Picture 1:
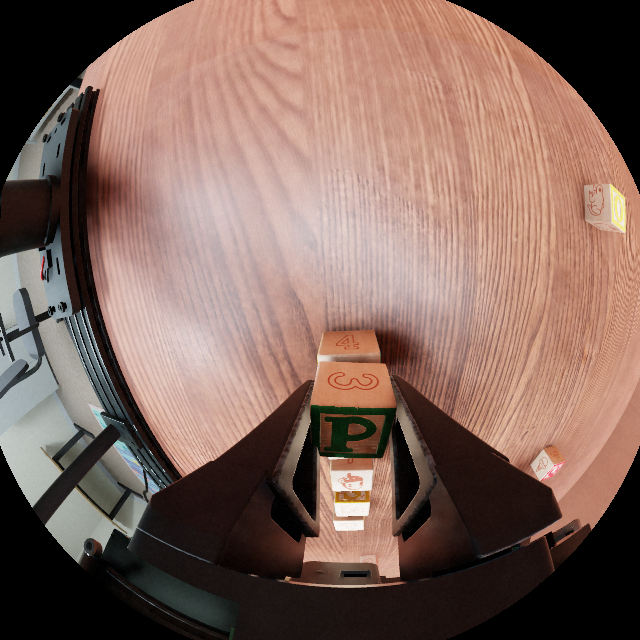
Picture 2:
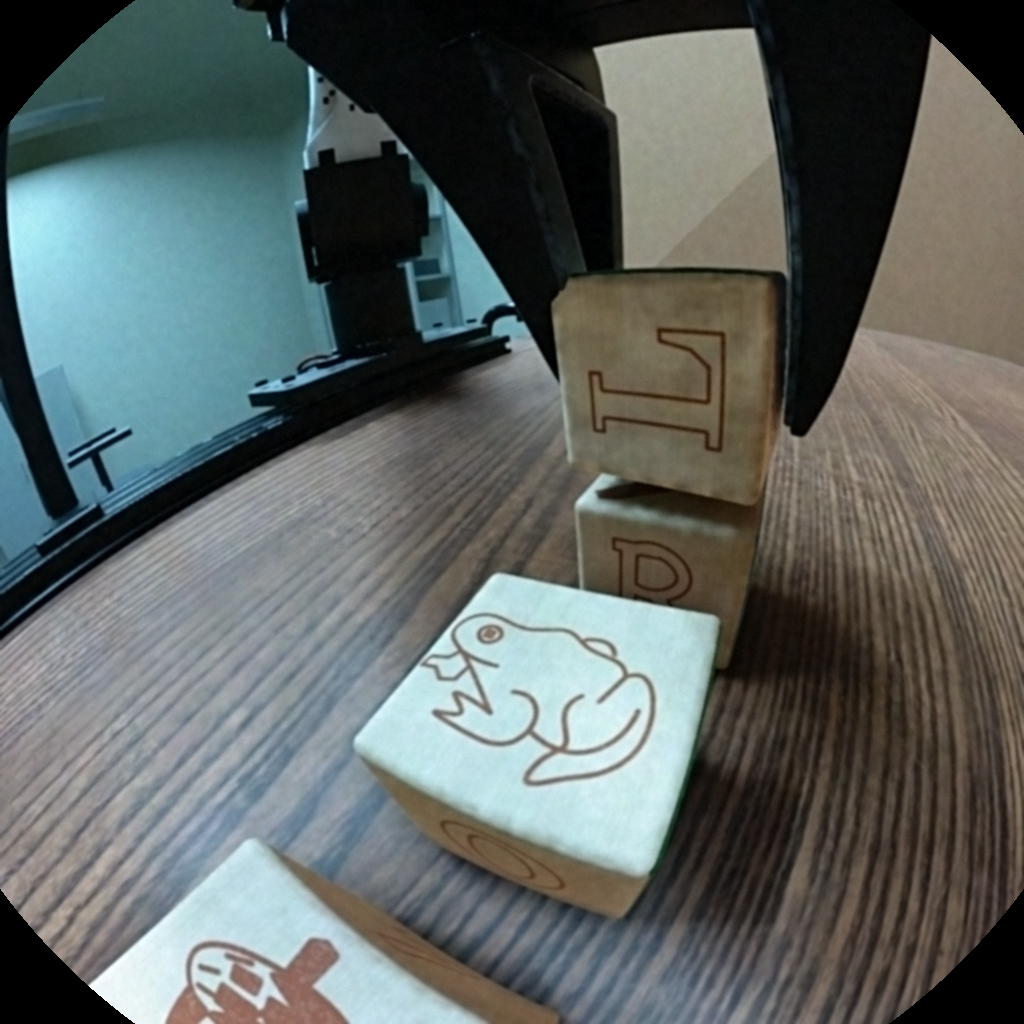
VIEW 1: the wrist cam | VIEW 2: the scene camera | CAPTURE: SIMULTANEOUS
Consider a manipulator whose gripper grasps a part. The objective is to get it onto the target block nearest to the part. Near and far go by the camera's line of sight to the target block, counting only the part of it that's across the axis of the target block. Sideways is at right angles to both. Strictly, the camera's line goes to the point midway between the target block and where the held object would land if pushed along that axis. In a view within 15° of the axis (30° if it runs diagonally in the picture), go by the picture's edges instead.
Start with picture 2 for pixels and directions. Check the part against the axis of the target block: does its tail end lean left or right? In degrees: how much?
0.3° left
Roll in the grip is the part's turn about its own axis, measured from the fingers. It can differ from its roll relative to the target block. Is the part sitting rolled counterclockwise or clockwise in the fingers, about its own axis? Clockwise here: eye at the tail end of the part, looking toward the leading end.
clockwise
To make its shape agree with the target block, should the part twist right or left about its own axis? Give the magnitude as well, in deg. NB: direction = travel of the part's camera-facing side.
5.3° right
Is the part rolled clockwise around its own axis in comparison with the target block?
yes
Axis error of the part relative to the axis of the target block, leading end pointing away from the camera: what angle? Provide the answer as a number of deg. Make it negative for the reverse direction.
1.4
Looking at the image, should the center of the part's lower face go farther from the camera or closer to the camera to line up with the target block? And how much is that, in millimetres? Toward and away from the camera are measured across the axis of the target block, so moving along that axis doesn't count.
0.4 mm farther
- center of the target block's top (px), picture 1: [349, 381]
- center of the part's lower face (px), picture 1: [350, 388]
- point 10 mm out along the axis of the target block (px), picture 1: [350, 394]
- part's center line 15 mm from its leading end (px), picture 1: [350, 410]
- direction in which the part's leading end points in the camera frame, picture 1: [0.10, -0.36, 0.93]
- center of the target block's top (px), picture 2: [683, 475]
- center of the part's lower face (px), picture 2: [685, 449]
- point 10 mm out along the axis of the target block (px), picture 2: [685, 421]
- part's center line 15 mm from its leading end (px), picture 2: [685, 362]
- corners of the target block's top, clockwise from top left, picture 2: [631, 436], [770, 455], [760, 536], [571, 501]
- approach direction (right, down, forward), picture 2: [0.13, 0.86, 0.49]
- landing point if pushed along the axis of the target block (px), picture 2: [684, 476]
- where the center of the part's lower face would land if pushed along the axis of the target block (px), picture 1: [350, 382]
